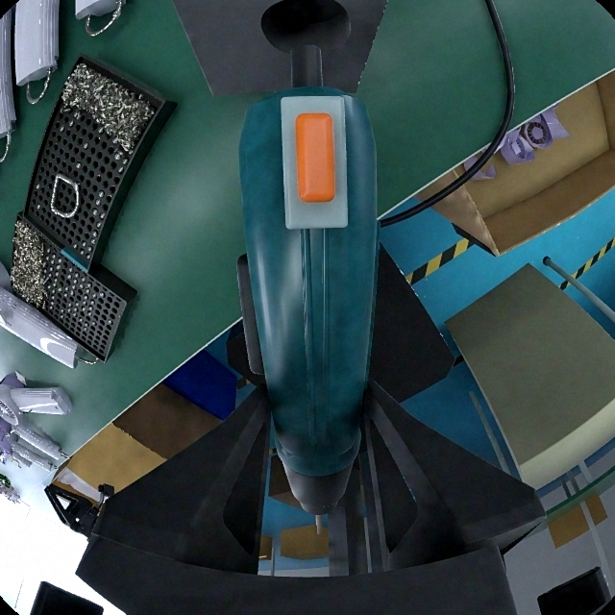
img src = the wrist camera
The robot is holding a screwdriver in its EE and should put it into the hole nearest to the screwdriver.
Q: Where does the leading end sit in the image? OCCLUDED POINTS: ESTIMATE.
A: [305, 50]
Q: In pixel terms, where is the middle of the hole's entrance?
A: [306, 27]
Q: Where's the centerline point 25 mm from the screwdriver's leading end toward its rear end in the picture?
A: [308, 122]
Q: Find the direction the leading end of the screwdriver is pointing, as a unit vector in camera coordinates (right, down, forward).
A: [-0.03, -0.93, -0.38]
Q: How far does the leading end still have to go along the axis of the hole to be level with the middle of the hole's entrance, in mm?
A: 10.1 mm
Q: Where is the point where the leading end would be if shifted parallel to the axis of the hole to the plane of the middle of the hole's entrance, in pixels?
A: [305, 31]
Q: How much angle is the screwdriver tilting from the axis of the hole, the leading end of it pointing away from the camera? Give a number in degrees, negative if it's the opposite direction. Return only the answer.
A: -17
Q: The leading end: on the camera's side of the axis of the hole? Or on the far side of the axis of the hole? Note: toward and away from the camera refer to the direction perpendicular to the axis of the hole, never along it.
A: far side
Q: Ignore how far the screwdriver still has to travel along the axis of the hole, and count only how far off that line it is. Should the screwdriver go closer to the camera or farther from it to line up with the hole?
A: Closer
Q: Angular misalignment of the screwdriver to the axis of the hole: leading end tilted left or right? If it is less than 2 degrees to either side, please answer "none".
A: none
